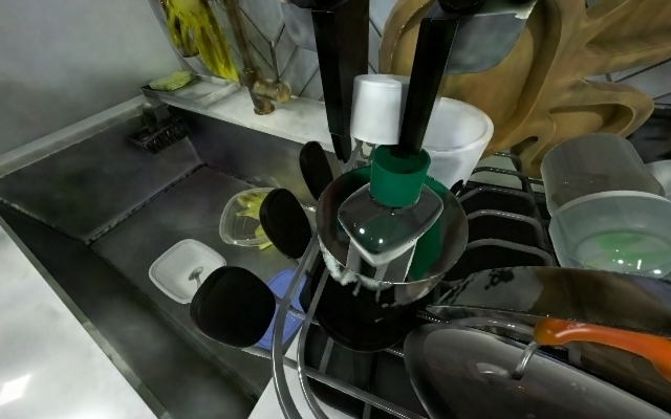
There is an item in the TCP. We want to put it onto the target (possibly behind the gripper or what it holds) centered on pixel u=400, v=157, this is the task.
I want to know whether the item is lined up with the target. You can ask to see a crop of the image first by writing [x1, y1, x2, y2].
[310, 50, 450, 190]
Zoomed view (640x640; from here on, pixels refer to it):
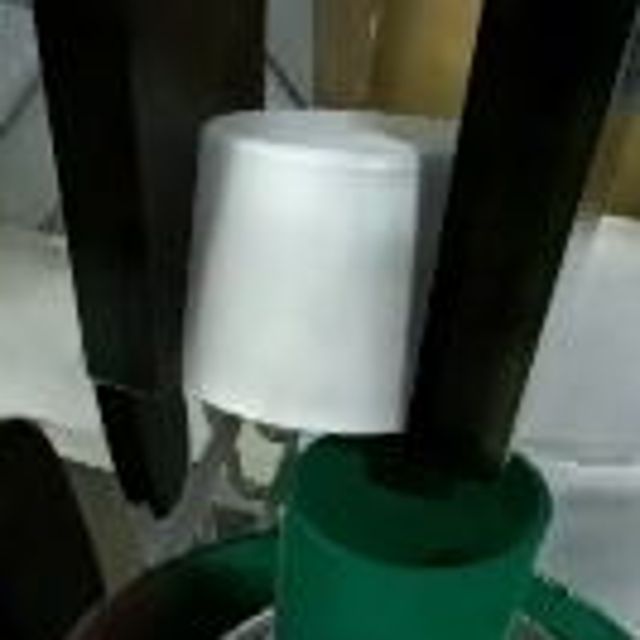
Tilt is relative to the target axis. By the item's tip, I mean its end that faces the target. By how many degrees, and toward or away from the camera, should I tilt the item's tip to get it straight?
13 degrees, away from the camera.
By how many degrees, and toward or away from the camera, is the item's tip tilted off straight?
13 degrees, toward the camera.
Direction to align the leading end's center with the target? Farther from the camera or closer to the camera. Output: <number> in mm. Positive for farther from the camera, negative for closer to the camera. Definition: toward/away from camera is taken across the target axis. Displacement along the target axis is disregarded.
-9.8
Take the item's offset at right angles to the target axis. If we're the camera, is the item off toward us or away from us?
away from us
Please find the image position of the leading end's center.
[320, 381]
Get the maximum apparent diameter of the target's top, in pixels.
269 px
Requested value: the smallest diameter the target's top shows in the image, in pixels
157 px
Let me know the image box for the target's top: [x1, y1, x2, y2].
[284, 416, 552, 576]
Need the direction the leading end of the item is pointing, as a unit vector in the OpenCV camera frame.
[-0.04, 0.78, 0.62]
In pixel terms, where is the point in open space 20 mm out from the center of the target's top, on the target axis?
[473, 223]
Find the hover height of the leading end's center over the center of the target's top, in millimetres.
2.7 mm
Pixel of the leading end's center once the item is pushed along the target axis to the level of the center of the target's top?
[317, 410]
